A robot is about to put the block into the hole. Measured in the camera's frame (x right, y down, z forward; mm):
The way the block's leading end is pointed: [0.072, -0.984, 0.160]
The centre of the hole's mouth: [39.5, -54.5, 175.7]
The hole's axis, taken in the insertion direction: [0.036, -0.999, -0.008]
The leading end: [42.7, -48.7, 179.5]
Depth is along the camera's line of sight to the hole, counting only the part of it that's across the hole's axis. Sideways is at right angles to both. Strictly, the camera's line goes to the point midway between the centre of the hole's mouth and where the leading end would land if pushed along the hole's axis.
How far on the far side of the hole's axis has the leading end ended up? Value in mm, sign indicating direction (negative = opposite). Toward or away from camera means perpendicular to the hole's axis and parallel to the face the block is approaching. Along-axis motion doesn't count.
4
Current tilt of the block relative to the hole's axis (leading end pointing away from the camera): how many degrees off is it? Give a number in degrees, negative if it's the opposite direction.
10
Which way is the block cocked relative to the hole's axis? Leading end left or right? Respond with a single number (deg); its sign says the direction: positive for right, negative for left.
0
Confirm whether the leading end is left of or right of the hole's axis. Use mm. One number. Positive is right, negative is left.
2
